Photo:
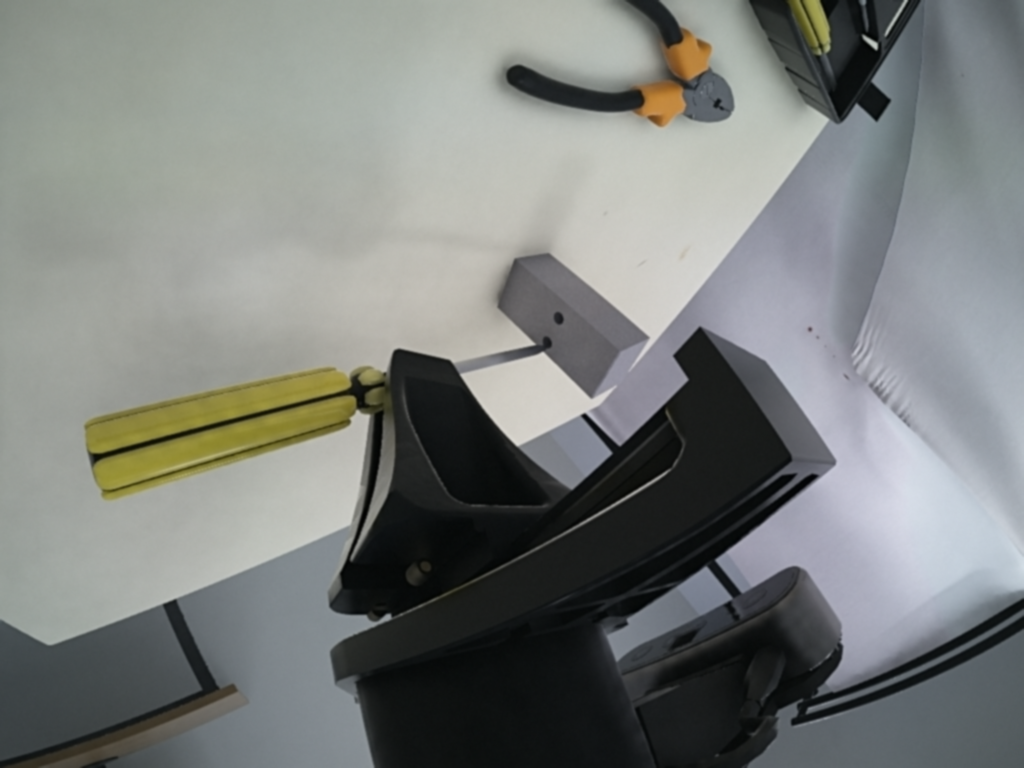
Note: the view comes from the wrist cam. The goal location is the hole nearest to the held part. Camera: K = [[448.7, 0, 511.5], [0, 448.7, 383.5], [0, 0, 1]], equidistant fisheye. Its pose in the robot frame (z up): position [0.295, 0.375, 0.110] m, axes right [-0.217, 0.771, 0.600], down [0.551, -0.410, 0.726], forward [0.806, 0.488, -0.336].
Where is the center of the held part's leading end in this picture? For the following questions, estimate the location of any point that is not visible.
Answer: [545, 347]

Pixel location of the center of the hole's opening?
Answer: [547, 342]

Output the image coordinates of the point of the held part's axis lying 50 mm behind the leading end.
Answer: [473, 364]

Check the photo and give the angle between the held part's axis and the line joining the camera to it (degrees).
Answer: 33°

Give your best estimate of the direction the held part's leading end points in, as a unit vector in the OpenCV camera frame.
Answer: [0.59, -0.19, 0.78]

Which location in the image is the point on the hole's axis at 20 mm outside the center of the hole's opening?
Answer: [516, 353]

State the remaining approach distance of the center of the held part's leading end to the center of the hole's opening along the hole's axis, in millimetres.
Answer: 2 mm

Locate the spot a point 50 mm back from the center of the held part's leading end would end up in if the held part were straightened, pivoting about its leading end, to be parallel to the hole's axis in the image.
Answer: [459, 380]

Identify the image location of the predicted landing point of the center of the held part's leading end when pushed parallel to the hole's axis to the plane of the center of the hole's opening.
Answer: [548, 346]

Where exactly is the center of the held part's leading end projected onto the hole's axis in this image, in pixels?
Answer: [544, 343]

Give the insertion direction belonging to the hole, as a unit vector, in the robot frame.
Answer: [0.18, 0.98, 0.00]

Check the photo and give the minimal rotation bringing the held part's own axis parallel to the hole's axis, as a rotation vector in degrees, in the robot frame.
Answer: [3, 0, 13]

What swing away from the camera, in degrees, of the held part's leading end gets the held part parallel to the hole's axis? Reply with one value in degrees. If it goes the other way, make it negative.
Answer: -13

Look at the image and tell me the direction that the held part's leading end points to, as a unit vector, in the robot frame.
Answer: [0.40, 0.92, -0.04]
